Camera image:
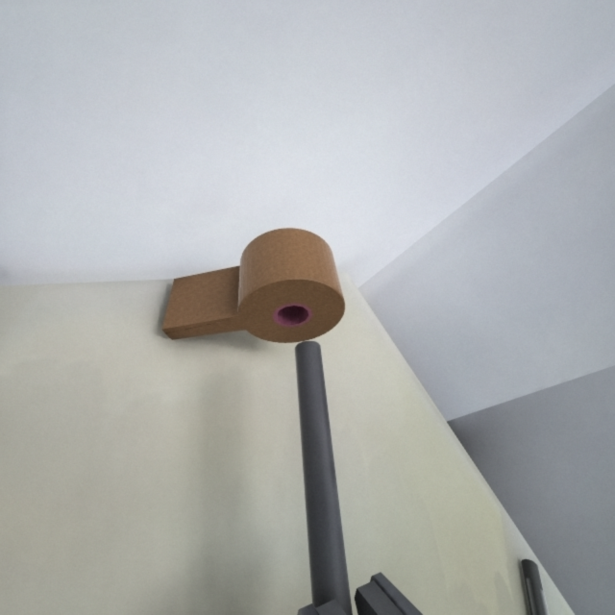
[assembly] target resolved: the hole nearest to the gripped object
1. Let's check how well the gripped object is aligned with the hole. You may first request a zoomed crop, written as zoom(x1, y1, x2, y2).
zoom(170, 210, 370, 410)
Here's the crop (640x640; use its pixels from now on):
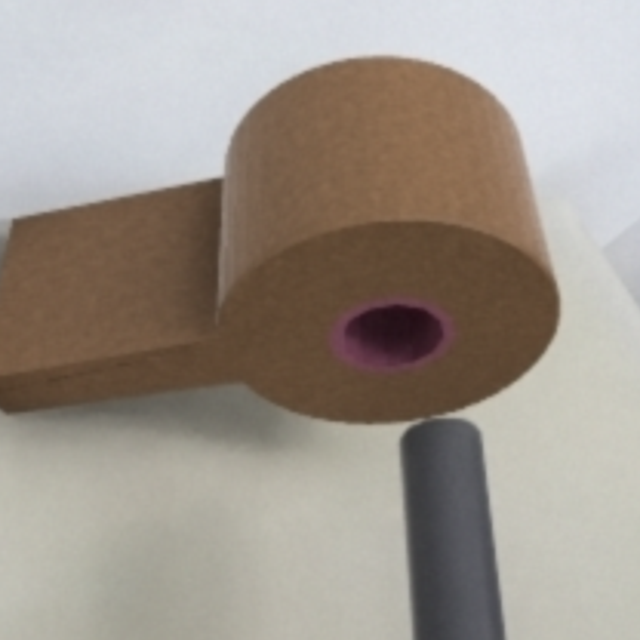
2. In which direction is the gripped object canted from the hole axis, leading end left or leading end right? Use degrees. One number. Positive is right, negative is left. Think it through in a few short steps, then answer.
Leading end at (439, 429)
20 mm back along its center line: (454, 581)
If it were straight, that would be at (458, 574)
The difference has a component of 4.6 px left
At about 8.31 px/mm, that's 4.6 / 8.31 = 0.6 mm
Its tail end leans asin(0.6 / 20) = 2° that way, so its leading end points right
Final answer: 2
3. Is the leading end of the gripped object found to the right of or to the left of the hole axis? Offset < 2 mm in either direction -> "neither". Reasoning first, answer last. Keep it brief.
Leading end at (439, 429), hole at (392, 336)
Gap along the axis ≈ 19.8 mm
Pushed straight in, it lands at (424, 311)
Its miss has a component of 34.8 px right
Scale that way ≈ 6.76 px/mm
Offset = 34.8 / 6.76 = 5.1 mm
Final answer: Right
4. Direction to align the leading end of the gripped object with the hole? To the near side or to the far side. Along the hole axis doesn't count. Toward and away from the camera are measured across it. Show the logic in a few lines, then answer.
Leading end at (439, 429), hole at (392, 336)
Gap along the axis ≈ 19.8 mm
Pushed straight in, it lands at (424, 311)
Its miss has a component of 21.5 px to the near side
Scale that way ≈ 4.04 px/mm
Offset = 21.5 / 4.04 = 5.3 mm
Final answer: Far side
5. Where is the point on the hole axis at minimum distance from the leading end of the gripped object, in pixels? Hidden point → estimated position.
(404, 453)
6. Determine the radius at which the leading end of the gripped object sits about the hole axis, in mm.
7.4
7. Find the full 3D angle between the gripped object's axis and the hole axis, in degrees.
8
